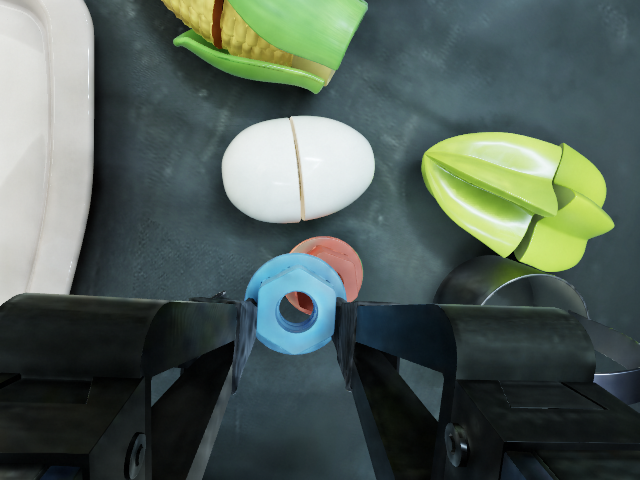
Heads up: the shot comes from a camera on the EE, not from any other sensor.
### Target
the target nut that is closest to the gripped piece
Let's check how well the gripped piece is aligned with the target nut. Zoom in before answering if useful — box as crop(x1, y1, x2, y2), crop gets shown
crop(200, 180, 410, 390)
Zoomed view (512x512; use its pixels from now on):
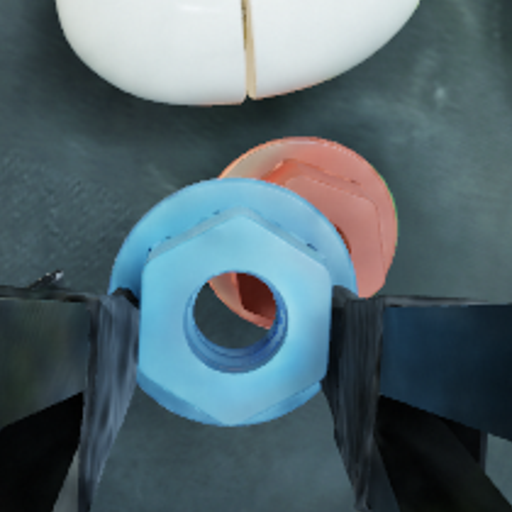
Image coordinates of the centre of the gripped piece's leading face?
(234, 300)
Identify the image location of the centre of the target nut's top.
(310, 257)
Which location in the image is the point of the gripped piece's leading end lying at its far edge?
(277, 413)
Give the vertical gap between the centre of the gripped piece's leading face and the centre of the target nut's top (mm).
16.6 mm
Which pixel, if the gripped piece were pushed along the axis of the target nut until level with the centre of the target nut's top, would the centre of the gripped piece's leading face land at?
(225, 263)
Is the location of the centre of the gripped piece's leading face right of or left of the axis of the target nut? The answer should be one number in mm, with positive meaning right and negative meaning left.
-12.8
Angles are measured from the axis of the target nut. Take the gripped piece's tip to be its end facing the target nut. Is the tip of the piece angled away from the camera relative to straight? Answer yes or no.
yes
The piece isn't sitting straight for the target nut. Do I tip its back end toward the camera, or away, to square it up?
Away
